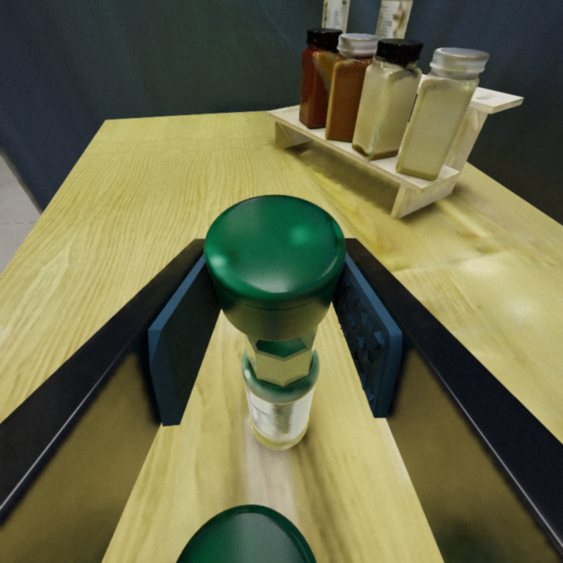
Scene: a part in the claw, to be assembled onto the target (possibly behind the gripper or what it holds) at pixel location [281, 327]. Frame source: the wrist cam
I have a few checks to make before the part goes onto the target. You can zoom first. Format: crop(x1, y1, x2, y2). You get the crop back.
crop(120, 140, 380, 400)
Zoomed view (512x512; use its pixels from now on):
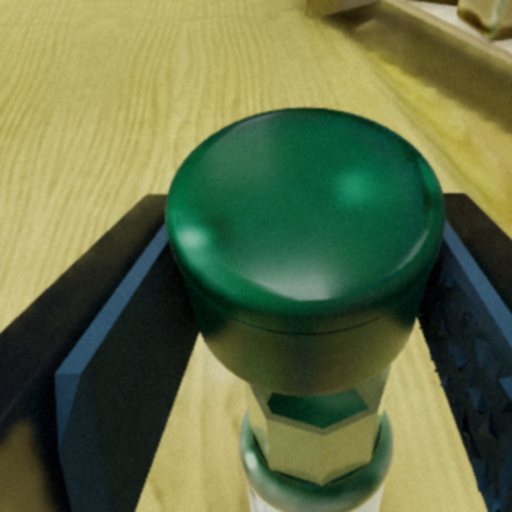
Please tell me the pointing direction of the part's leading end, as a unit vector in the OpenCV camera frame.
[-0.01, 0.58, 0.81]
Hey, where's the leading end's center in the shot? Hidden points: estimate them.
(306, 295)
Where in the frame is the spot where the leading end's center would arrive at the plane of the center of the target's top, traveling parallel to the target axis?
(306, 392)
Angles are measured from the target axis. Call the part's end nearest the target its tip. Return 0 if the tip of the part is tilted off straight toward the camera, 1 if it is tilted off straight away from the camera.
1
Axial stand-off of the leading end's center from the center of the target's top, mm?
27.1 mm
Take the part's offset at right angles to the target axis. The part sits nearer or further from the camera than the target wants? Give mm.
Nearer, 5.4 mm.
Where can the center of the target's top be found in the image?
(318, 368)
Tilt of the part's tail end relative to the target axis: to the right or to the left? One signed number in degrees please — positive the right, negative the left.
0
